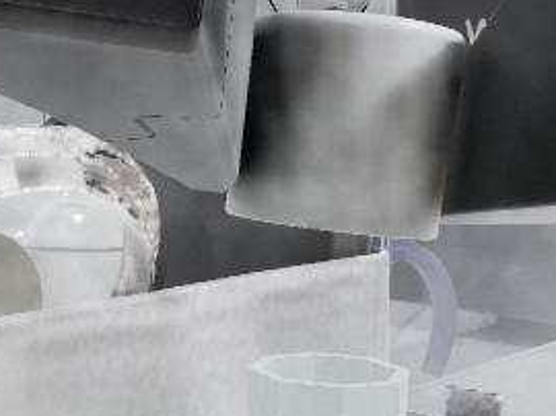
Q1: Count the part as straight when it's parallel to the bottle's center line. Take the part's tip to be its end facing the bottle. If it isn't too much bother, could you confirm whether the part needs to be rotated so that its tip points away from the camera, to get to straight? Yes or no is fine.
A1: Yes

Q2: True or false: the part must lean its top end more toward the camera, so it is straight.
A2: True

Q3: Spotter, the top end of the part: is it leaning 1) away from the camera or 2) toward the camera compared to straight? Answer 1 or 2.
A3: 1

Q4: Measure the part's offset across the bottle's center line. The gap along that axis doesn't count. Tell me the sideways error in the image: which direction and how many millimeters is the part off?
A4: Left, 0.8 mm

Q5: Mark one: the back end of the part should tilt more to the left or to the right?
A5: left

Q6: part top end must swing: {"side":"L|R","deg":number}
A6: {"side":"L","deg":6}
